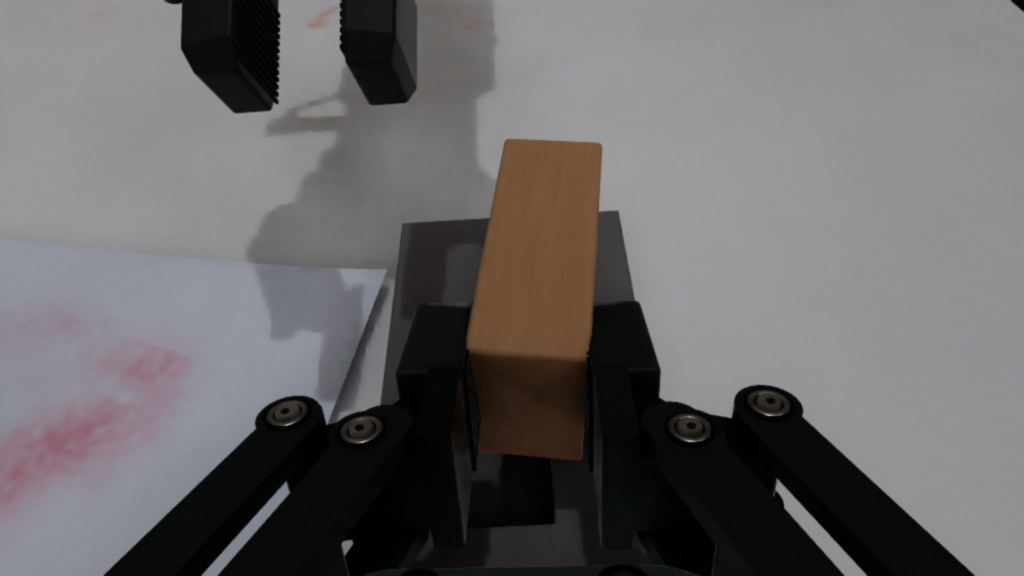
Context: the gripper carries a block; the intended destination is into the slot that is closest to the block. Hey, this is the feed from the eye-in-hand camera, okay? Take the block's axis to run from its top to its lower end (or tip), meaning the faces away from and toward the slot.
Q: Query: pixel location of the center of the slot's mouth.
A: [490, 402]
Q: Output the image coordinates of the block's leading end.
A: [542, 345]
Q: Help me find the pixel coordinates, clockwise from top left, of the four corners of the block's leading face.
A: [511, 252], [594, 257], [581, 462], [478, 452]
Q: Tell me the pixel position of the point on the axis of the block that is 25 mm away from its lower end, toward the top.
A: [541, 252]
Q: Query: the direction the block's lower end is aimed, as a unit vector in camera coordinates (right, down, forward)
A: [0.04, 0.64, 0.77]
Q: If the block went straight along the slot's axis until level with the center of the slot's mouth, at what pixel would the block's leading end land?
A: [544, 385]
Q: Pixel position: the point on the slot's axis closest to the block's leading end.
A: [484, 361]
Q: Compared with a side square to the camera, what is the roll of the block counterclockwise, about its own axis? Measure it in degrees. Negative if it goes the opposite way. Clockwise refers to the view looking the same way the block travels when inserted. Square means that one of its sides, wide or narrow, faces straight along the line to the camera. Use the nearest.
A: -6
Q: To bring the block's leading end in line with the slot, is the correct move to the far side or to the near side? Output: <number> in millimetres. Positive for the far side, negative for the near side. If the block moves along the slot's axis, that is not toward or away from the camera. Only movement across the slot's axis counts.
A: -2.5
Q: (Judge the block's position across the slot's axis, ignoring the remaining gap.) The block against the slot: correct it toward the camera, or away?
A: toward the camera
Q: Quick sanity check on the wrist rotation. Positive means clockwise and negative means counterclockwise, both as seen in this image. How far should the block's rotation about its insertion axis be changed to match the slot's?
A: -8°
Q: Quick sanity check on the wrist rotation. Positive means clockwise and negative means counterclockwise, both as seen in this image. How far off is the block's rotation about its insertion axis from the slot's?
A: 8°
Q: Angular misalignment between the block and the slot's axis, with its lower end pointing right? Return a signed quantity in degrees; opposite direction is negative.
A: -1
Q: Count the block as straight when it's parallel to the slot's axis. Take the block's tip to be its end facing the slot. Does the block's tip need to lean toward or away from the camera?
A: It needs to lean toward the camera.
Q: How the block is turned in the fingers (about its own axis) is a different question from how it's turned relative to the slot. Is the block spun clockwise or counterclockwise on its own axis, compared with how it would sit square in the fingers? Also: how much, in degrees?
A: clockwise, 6°
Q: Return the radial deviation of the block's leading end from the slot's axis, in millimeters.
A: 11.0 mm
